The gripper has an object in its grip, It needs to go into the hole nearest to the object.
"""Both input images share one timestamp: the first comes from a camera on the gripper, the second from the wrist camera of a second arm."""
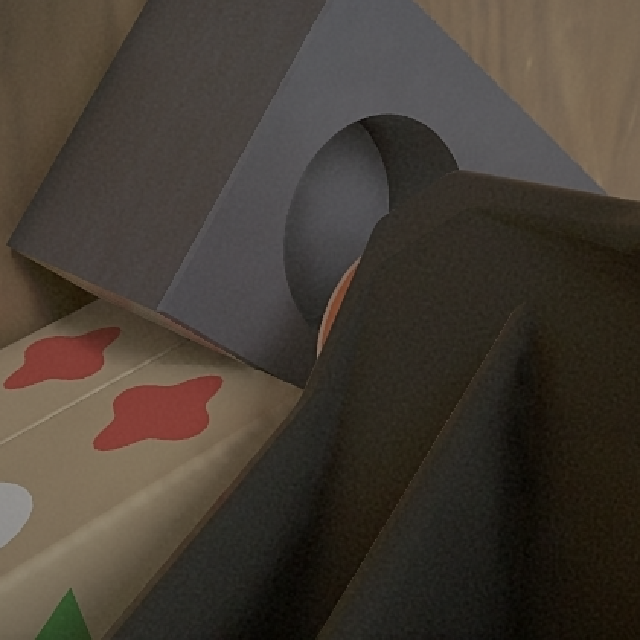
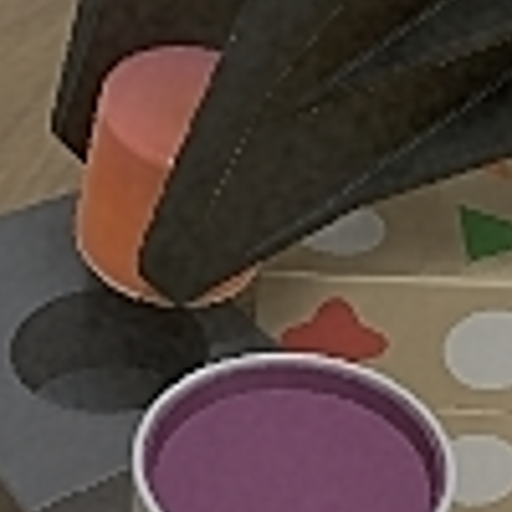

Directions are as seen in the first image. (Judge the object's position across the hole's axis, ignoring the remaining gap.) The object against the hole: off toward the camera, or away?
toward the camera

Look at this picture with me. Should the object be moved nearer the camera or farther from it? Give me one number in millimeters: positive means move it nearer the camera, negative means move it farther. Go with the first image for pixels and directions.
-1.1 mm

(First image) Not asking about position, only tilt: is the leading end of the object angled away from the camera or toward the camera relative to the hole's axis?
away

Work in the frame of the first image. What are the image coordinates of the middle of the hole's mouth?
[380, 234]

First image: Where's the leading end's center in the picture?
[428, 348]

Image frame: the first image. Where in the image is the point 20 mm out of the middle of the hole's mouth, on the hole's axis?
[501, 265]

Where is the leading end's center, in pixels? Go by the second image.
[168, 236]

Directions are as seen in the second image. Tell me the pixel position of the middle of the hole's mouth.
[110, 346]

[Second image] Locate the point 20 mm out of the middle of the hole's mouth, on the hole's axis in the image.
[109, 231]

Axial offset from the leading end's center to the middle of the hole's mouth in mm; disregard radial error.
14.4 mm

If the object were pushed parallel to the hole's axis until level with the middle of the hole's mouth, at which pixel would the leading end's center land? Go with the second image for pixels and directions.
[167, 316]

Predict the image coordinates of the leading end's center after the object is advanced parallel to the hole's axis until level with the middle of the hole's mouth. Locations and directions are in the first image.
[347, 318]

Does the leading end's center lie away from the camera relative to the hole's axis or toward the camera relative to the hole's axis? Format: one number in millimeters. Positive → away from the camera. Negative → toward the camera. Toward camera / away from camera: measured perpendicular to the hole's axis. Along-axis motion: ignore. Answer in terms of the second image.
7.0

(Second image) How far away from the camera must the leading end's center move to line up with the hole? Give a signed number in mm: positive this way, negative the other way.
-7.0

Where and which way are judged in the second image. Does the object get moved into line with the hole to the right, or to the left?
left
